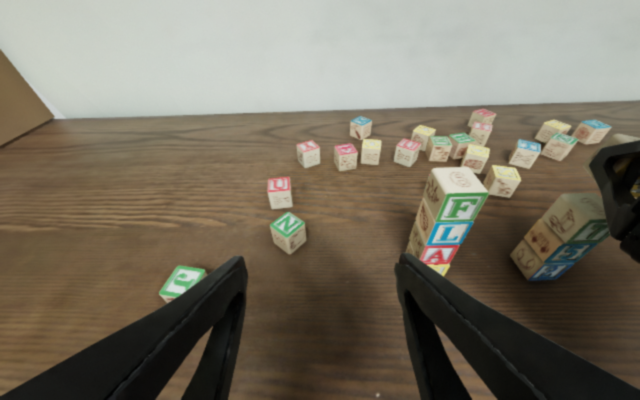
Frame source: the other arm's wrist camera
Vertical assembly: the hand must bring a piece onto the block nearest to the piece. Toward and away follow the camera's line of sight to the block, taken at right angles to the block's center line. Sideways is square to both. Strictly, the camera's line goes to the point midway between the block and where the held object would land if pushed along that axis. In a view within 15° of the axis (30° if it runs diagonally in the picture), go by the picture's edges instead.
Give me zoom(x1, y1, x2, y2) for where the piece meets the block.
zoom(530, 140, 640, 250)
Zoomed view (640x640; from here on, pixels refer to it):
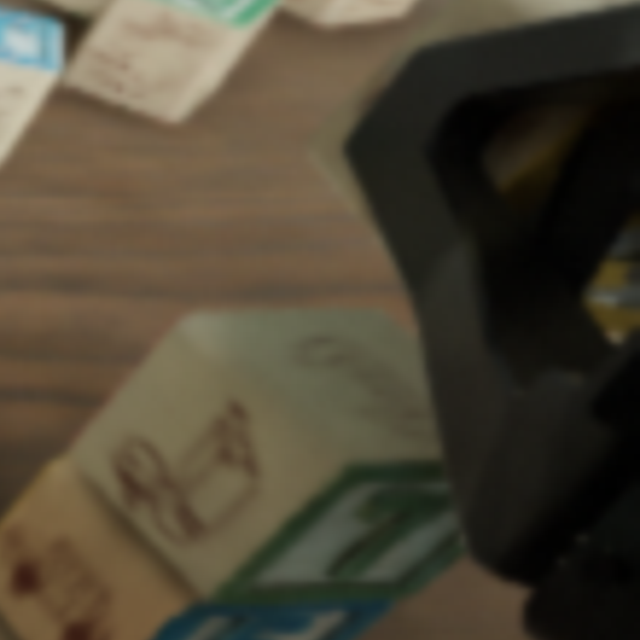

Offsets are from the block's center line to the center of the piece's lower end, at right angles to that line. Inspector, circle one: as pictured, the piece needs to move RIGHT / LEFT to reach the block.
Right

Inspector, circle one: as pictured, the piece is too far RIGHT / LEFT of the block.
Left

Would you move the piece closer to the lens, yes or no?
Yes

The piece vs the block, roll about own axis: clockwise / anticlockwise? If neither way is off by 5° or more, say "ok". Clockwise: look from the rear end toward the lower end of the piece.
Clockwise

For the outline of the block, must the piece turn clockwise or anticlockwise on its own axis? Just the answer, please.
Anticlockwise

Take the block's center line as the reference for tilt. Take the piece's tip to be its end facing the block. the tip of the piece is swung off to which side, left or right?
left

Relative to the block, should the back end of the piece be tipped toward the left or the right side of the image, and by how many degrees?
Toward the left side, 6 degrees

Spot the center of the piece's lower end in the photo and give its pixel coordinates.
[470, 243]

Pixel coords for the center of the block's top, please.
[370, 378]

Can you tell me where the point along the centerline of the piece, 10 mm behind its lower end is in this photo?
[543, 182]

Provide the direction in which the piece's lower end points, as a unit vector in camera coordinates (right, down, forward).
[-0.09, 0.71, 0.70]

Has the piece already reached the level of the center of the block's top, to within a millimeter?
No

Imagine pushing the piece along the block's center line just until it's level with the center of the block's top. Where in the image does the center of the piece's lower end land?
[361, 354]

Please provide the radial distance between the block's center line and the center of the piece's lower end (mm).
6
